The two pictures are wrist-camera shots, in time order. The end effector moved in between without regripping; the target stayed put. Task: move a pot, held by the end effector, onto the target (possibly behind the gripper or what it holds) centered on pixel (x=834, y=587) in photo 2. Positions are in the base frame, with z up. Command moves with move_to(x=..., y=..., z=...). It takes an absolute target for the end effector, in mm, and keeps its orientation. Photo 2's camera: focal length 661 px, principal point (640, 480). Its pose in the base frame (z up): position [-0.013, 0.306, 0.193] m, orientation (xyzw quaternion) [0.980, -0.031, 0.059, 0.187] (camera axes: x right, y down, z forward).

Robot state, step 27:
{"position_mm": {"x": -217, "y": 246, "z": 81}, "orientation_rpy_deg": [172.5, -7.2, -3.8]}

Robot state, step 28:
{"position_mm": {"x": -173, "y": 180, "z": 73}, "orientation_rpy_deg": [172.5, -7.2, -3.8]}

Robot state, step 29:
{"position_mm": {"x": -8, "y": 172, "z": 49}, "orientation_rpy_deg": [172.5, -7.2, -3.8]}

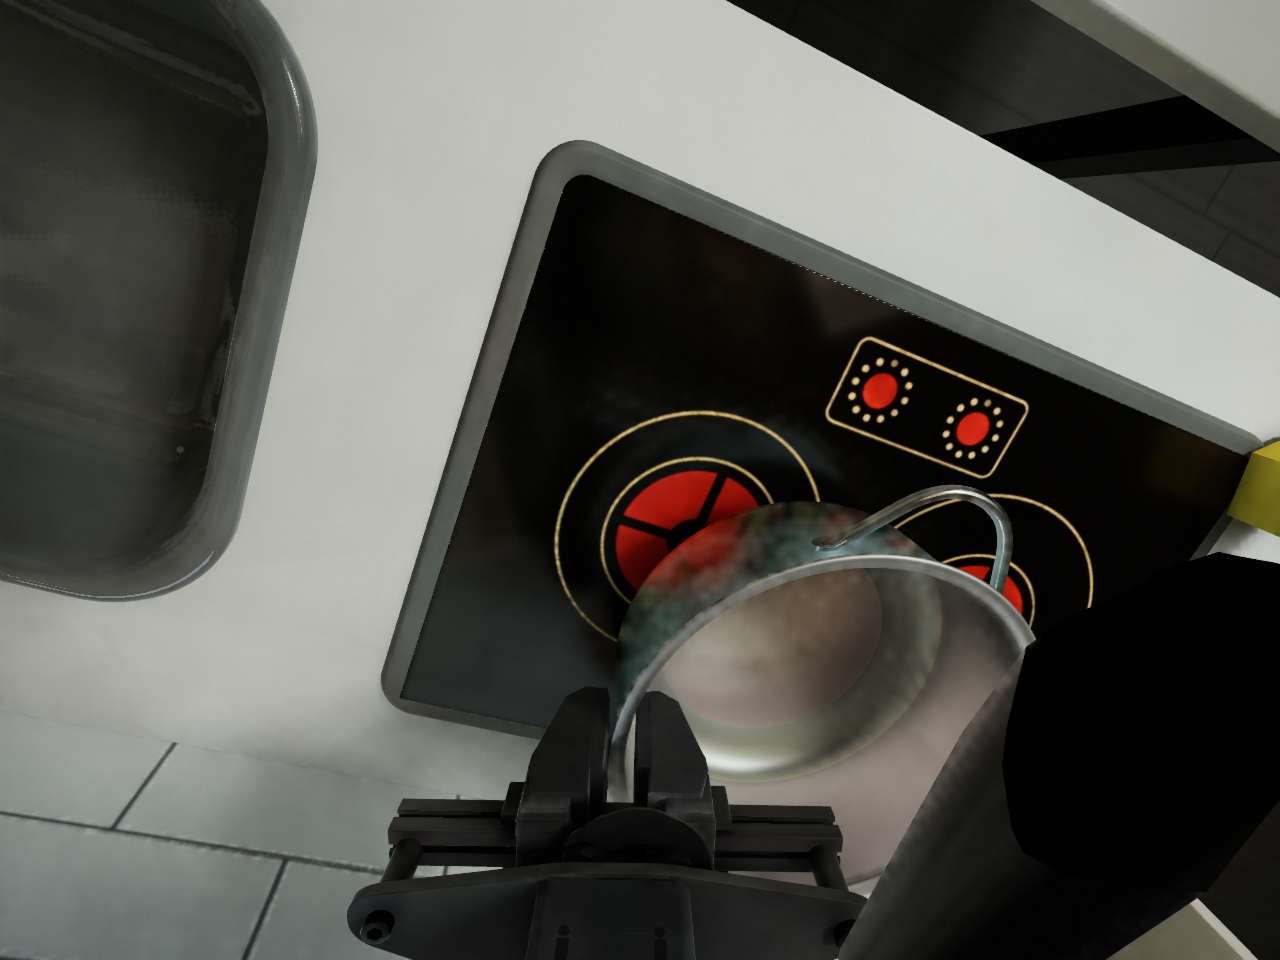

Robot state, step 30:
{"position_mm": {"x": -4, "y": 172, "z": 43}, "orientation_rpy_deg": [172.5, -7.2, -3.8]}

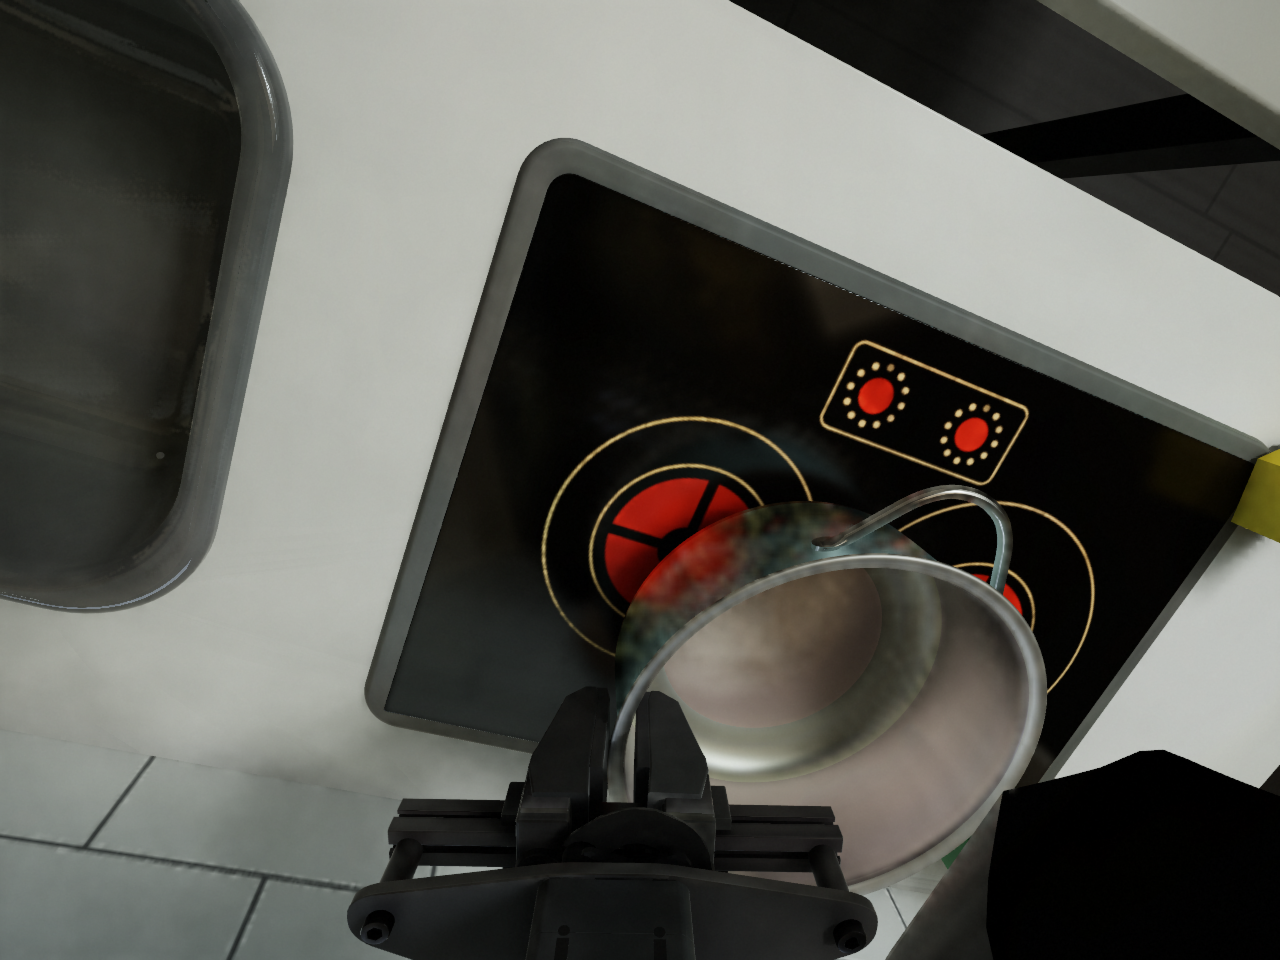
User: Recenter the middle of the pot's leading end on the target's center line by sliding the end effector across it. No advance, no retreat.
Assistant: move_to(x=19, y=186, z=43)
